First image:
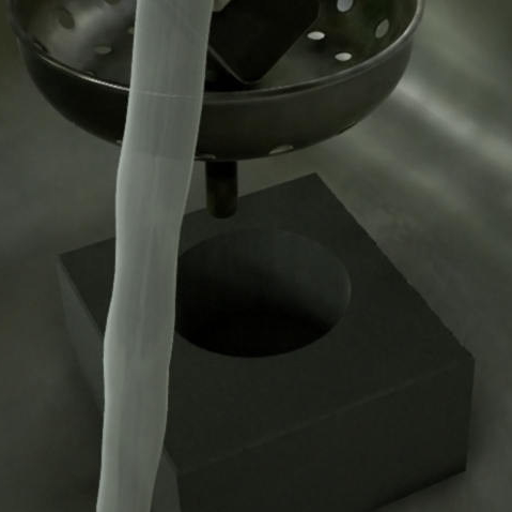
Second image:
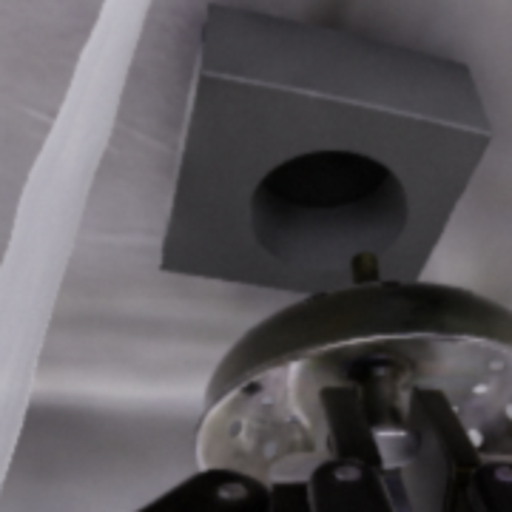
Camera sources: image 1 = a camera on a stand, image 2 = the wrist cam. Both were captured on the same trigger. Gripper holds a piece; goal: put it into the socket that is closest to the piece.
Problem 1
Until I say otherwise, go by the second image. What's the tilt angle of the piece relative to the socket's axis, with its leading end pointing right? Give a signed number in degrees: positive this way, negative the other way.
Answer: 0
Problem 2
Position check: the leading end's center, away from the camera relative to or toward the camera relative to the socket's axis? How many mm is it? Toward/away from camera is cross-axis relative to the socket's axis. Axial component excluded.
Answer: Toward, 1 mm
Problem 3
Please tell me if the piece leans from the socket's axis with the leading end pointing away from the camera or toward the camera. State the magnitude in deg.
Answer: Toward, 4°
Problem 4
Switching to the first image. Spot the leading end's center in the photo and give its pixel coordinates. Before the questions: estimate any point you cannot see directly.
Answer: (222, 212)
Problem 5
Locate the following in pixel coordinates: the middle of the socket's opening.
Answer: (255, 289)
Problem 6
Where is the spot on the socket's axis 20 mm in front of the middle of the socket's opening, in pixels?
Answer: (251, 218)
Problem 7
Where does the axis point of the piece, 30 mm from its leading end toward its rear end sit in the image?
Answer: (219, 89)
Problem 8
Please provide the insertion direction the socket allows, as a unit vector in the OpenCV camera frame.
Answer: [0.01, 0.78, 0.62]
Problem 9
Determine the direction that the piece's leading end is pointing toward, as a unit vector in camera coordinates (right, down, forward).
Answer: [-0.02, 0.81, 0.58]
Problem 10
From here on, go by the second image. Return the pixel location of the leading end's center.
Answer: (363, 258)
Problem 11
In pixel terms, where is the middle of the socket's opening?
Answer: (328, 214)
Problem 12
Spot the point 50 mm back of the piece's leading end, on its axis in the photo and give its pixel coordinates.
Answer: (385, 441)
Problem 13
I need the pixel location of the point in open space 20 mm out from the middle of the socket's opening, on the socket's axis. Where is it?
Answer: (333, 269)
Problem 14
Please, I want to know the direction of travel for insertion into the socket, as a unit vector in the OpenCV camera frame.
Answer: [0.03, -0.75, 0.66]
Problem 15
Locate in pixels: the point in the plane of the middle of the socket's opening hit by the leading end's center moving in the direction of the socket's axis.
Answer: (357, 208)
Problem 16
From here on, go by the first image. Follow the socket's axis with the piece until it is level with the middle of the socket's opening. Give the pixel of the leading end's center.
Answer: (227, 276)
